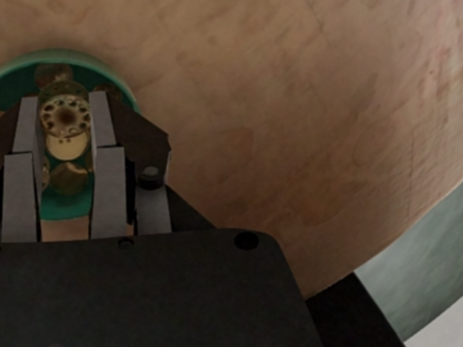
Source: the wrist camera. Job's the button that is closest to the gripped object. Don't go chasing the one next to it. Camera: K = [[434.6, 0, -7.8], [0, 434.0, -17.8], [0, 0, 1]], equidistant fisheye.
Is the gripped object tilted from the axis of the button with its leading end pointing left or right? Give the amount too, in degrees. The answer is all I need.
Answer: Left, 1°
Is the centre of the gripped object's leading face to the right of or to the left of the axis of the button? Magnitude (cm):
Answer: Right, 0.44 cm
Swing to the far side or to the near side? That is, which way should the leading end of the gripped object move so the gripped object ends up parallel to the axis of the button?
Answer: Far side
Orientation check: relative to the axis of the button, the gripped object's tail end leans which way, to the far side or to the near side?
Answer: Far side
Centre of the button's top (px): [53, 77]
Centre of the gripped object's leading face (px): [64, 101]
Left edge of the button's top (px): [34, 77]
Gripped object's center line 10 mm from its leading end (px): [64, 116]
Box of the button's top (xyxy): [34, 59, 73, 95]
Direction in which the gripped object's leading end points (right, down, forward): [0.12, -0.33, 0.94]
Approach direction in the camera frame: [0.14, -0.13, 0.98]
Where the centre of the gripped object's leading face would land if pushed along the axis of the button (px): [63, 76]
